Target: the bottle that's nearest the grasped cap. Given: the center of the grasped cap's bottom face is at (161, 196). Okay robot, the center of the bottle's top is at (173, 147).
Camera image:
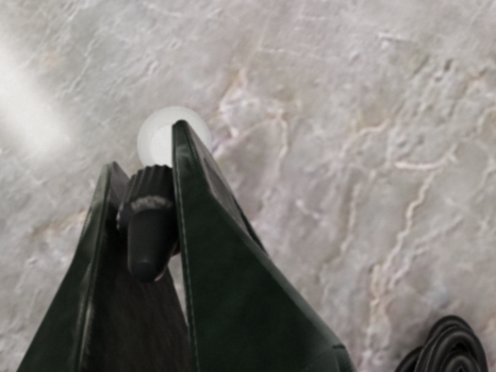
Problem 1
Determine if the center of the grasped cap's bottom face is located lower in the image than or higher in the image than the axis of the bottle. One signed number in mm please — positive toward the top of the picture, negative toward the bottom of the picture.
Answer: -8
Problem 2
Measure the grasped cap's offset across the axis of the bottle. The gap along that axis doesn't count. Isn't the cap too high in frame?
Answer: No
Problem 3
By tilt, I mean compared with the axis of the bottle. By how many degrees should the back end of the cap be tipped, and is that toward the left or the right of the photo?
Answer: 5.1°, toward the right.
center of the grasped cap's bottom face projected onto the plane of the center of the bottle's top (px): (166, 179)
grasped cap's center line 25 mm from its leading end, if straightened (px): (157, 214)
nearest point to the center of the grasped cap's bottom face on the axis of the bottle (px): (170, 158)
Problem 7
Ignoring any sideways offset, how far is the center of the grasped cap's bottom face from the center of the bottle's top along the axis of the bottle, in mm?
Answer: Can't tell exactly from nearly end-on: about 27 to 48 mm. A side view would help.
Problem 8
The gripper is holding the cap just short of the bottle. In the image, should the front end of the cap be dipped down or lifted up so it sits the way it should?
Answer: down
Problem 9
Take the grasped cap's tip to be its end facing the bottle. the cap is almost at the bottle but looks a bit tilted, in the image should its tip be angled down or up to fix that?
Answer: its tip should be angled down.
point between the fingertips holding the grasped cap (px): (180, 186)
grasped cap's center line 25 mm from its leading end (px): (145, 270)
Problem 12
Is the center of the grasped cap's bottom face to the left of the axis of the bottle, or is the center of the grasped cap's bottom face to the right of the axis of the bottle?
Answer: left
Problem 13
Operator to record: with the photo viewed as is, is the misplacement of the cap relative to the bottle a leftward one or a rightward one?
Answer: Leftward
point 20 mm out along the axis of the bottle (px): (172, 153)
